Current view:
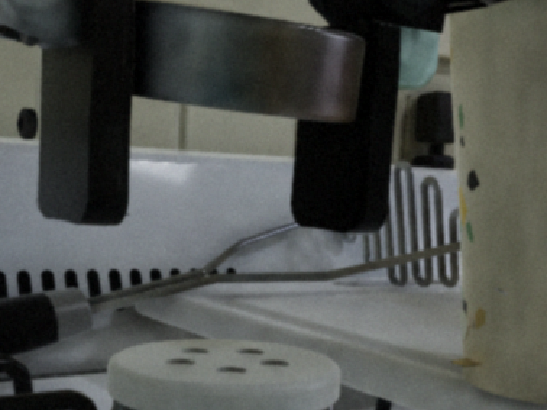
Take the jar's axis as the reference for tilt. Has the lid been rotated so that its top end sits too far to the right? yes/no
yes
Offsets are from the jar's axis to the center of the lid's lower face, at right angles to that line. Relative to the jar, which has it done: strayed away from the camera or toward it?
away
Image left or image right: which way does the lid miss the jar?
Image left
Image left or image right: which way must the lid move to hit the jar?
Image right
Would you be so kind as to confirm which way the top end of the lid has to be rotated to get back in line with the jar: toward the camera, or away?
Away
